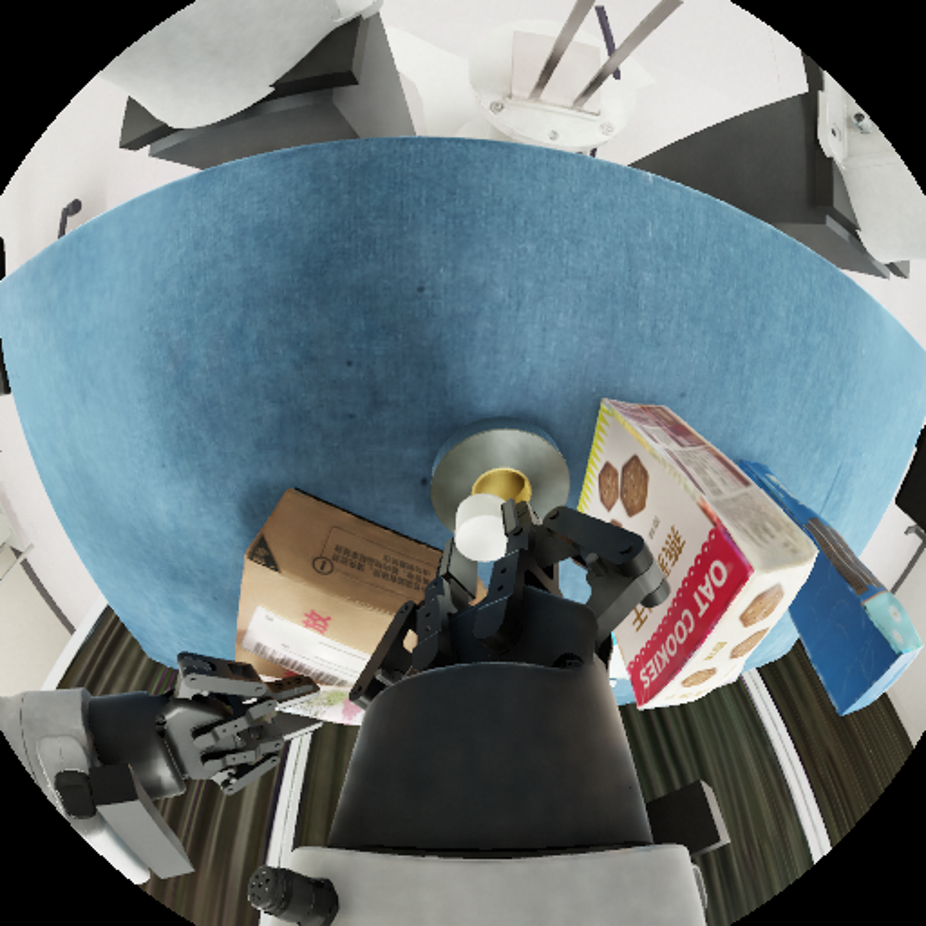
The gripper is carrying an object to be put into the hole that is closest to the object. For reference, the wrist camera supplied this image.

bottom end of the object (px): [483, 514]
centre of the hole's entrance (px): [501, 494]
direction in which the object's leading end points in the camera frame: [-0.02, -0.49, 0.87]
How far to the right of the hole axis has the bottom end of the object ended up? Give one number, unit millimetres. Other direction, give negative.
-13.0
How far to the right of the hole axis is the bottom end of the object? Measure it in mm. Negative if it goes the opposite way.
-13.0
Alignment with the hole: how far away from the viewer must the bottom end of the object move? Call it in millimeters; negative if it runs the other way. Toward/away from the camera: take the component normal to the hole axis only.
-2.7
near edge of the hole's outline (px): [498, 470]
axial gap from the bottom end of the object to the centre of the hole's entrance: 13.9 mm
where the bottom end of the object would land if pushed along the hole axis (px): [481, 500]
